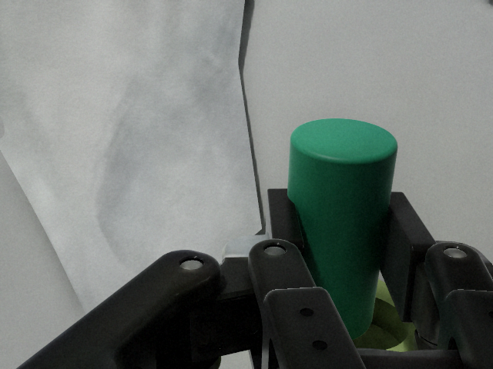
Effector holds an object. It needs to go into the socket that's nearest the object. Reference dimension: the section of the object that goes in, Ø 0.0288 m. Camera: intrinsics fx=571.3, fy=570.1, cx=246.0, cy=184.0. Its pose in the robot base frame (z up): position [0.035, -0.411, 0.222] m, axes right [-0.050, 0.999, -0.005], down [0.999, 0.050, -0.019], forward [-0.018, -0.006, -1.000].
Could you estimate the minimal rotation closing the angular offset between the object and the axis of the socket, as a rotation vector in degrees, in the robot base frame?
[-1, -8, -2]

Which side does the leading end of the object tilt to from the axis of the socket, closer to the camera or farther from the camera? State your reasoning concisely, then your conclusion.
If it were straight, the object would be seen about 58° from end-on
It's seen about 50° from end-on
Its tail end leans 58 - 50 = 8° closer to the camera, so its leading end points farther from the camera
So: Farther

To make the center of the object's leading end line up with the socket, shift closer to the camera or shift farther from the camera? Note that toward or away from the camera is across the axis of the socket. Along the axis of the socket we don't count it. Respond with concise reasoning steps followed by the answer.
Leading end at [326, 313], socket at [355, 319]
Gap along the axis ≈ 1.9 mm
Pushed straight in, it lands at [325, 318]
Its miss has a component of 4.1 px closer to the camera
Scale that way ≈ 1.72 px/mm
Offset = 4.1 / 1.72 = 2.4 mm
So: Farther

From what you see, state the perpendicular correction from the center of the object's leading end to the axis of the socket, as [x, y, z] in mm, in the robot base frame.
[-0.2, 9.7, -0.5]
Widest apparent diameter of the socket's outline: 106 px
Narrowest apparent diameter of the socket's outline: 57 px
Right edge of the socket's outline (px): [409, 327]
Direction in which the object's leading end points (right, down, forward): [-0.01, 0.88, 0.47]
